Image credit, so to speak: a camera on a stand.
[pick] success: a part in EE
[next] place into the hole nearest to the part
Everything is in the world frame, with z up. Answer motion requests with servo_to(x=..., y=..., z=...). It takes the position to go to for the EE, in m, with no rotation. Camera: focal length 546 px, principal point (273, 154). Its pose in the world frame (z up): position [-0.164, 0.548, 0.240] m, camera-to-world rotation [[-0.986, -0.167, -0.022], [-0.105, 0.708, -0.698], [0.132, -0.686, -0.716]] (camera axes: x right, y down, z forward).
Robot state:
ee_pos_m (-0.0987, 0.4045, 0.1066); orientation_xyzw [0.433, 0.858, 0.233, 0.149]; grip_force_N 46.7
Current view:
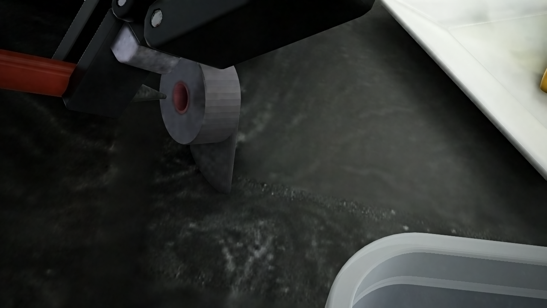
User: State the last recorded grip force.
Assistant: 46.7 N

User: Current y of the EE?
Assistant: 0.4045
